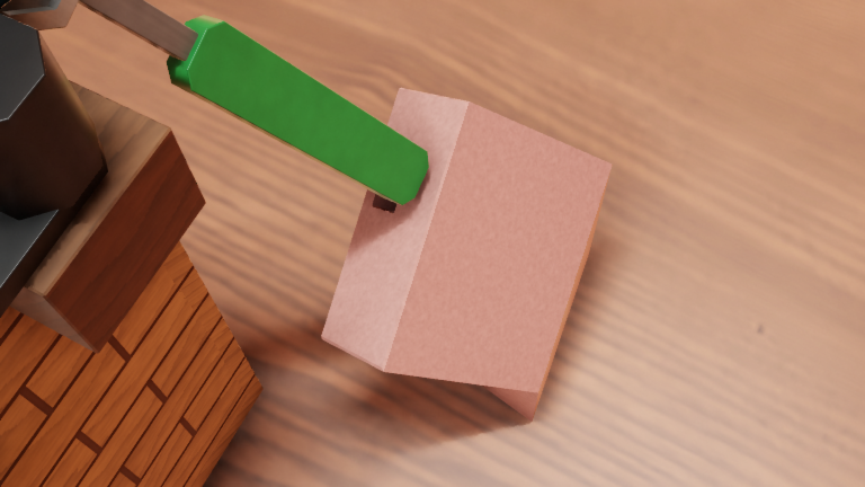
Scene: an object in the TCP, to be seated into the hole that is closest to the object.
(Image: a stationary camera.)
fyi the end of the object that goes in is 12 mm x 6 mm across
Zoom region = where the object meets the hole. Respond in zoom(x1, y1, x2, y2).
zoom(190, 0, 560, 370)
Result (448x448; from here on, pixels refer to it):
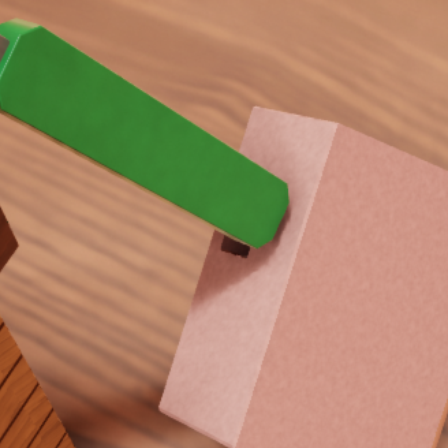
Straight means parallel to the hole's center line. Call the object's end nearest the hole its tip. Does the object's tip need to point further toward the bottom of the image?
No
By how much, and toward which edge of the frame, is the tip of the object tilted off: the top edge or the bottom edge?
8° toward the bottom edge
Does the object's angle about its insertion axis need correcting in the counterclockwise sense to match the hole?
Yes.
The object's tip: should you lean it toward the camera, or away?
toward
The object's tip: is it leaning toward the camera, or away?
away
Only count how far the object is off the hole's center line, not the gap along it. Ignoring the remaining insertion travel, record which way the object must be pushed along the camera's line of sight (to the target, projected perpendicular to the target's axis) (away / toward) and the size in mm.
Away, 8.5 mm
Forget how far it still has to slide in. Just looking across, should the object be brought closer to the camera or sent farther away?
farther away
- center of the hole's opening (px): (244, 217)
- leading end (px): (268, 216)
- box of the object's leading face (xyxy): [243, 185, 294, 248]
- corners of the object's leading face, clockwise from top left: (268, 185), (294, 194), (269, 248), (243, 238)
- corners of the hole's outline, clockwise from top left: (242, 177), (270, 184), (246, 259), (219, 250)
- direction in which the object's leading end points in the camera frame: [0.55, 0.28, 0.79]
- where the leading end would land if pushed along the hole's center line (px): (279, 220)
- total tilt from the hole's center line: 11°
